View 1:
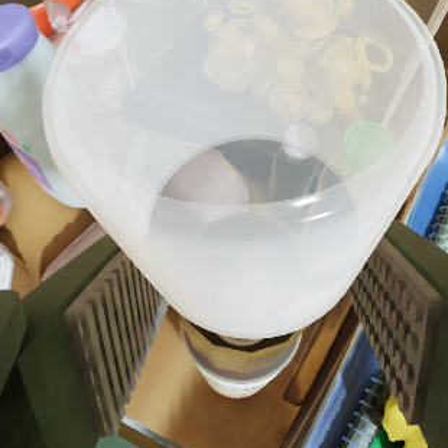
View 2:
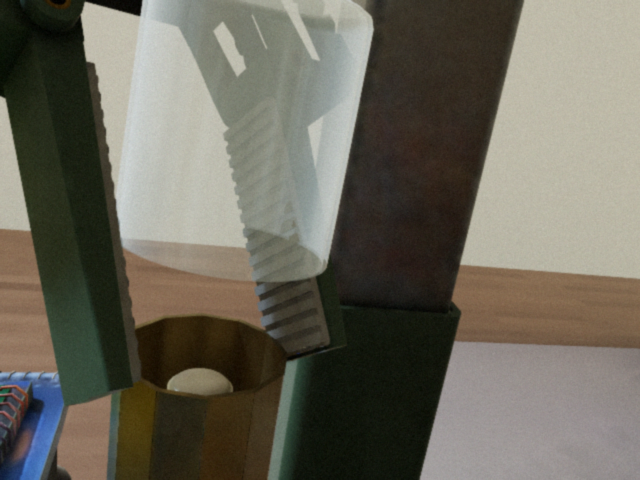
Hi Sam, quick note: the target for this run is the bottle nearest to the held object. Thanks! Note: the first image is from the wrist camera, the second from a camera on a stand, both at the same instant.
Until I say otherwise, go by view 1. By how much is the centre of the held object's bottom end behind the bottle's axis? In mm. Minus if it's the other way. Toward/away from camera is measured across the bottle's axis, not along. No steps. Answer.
3

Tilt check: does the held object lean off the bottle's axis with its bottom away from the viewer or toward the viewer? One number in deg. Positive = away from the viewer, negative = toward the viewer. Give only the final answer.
2

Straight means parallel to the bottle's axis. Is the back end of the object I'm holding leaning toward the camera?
Yes.

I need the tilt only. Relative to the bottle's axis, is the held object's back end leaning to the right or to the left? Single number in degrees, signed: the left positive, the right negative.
4

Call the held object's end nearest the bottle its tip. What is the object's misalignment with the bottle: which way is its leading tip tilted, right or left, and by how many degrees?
Right, 4 degrees
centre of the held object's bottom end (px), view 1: (253, 228)
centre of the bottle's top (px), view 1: (246, 282)
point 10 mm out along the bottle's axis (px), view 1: (248, 270)
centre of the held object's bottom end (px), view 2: (222, 246)
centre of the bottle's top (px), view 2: (204, 350)
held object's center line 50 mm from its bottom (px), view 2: (261, 12)
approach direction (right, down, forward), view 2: [-0.16, 0.94, 0.29]
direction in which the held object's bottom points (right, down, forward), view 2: [-0.20, 0.95, 0.22]
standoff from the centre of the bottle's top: 28 mm
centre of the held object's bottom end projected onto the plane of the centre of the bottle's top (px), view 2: (210, 357)
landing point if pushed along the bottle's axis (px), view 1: (247, 269)

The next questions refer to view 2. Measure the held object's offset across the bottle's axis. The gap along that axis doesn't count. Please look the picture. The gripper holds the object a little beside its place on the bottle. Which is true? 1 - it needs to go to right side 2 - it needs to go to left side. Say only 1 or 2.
2

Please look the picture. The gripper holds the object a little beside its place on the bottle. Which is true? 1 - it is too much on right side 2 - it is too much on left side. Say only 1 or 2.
1
